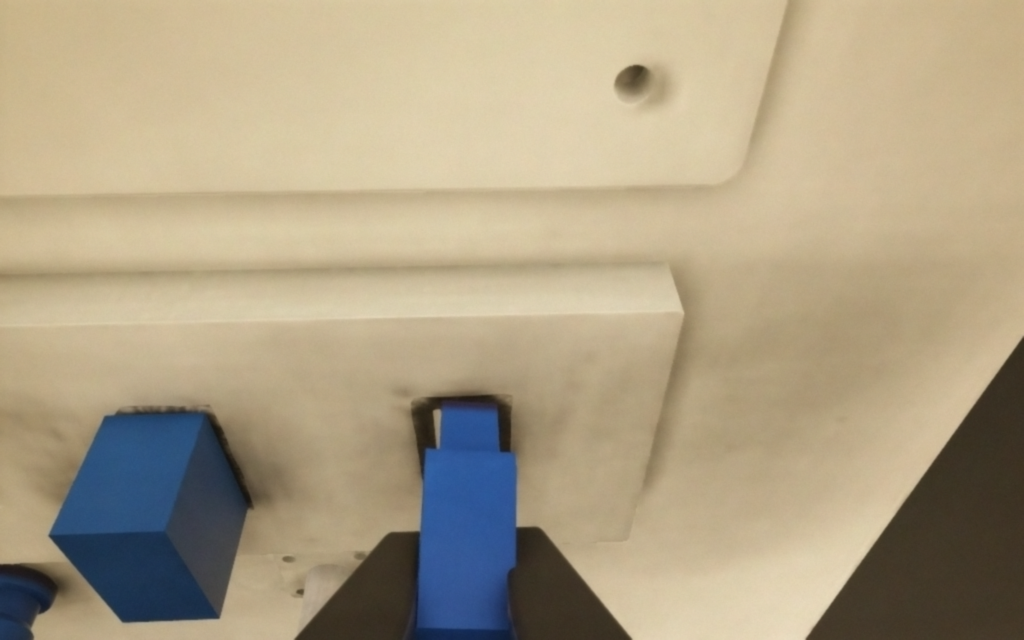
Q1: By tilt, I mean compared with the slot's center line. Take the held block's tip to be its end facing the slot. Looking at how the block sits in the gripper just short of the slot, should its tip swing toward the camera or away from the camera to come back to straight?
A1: Its tip should swing 12° toward the camera.

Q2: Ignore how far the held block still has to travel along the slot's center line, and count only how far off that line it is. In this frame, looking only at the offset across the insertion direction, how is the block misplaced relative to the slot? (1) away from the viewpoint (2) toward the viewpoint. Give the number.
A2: 2

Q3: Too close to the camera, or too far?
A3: Too close.

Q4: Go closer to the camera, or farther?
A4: Farther.

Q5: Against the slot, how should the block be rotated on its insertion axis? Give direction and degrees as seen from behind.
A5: Anticlockwise 6°

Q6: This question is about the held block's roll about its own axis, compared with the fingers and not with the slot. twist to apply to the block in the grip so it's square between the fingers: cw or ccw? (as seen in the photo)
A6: ccw
